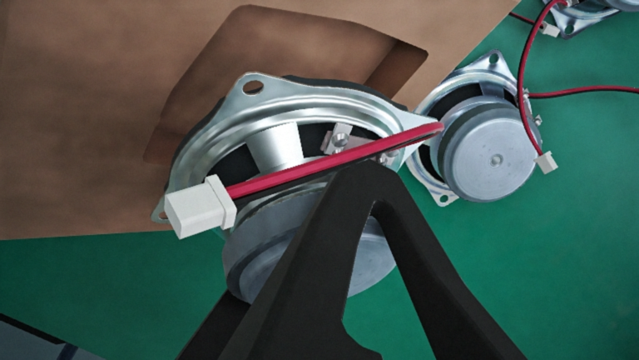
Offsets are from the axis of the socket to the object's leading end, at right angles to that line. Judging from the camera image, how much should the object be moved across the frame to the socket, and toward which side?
3 mm toward the right
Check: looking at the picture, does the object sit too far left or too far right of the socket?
Too far left
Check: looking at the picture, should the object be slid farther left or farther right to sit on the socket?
Farther right
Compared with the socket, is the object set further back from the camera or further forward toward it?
Further back
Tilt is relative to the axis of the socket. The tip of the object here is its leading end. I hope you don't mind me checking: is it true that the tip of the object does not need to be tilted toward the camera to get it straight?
No
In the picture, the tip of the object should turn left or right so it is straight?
left
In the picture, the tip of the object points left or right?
right
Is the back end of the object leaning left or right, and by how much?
Left, 2°
